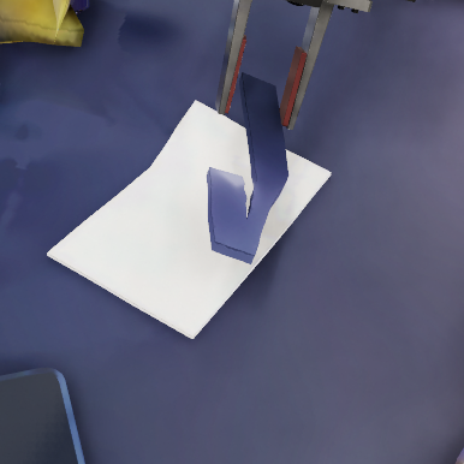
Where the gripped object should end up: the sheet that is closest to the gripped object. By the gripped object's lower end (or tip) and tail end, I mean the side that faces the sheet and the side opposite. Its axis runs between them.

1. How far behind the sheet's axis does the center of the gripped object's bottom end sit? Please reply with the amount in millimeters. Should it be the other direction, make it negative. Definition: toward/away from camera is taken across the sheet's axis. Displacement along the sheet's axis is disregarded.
-6.0
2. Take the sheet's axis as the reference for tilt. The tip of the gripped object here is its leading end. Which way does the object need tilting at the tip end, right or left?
Right
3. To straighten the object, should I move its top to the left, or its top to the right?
Top to the left
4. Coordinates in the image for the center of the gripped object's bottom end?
[250, 166]
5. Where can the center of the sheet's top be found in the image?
[196, 204]
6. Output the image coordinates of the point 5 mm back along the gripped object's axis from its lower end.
[252, 159]
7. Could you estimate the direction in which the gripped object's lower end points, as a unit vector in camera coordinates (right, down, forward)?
[-0.27, 0.67, 0.70]
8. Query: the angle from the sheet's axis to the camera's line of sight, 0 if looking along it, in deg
47 degrees
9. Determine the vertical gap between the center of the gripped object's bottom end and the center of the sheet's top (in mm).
37.1 mm
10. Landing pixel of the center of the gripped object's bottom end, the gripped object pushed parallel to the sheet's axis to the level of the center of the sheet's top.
[245, 215]
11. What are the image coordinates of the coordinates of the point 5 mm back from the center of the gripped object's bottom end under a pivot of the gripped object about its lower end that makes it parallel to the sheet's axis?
[250, 159]
